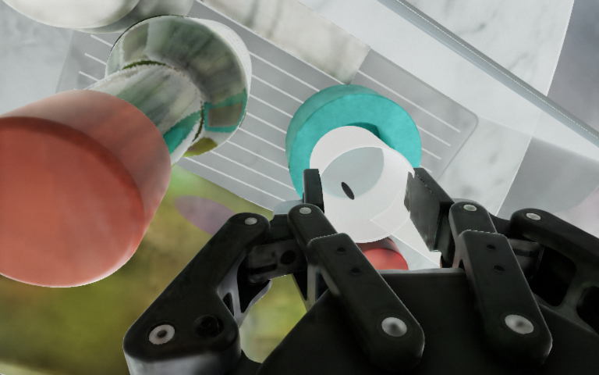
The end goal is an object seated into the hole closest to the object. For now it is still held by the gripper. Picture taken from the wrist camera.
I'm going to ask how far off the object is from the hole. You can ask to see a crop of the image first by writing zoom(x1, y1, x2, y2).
zoom(240, 60, 420, 240)
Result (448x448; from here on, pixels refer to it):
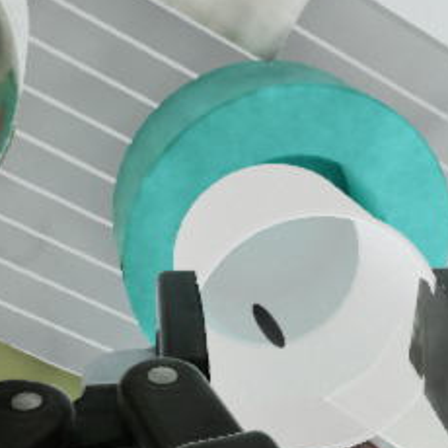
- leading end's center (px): (268, 258)

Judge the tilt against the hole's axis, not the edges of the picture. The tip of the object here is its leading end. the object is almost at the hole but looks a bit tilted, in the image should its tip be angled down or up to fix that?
its tip should be angled up.

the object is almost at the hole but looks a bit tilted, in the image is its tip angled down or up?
its tip is angled down.
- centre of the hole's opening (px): (290, 254)
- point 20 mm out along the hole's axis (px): (314, 286)

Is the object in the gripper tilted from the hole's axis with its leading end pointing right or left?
right

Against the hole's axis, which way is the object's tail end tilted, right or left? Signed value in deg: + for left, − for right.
+4
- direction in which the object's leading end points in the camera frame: [-0.03, -0.35, 0.94]
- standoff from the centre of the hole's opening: 3 mm
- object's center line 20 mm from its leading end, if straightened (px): (290, 292)
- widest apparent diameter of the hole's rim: 204 px
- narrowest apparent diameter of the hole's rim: 182 px
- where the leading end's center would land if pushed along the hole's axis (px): (265, 253)
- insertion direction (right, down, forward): [-0.11, -0.41, 0.91]
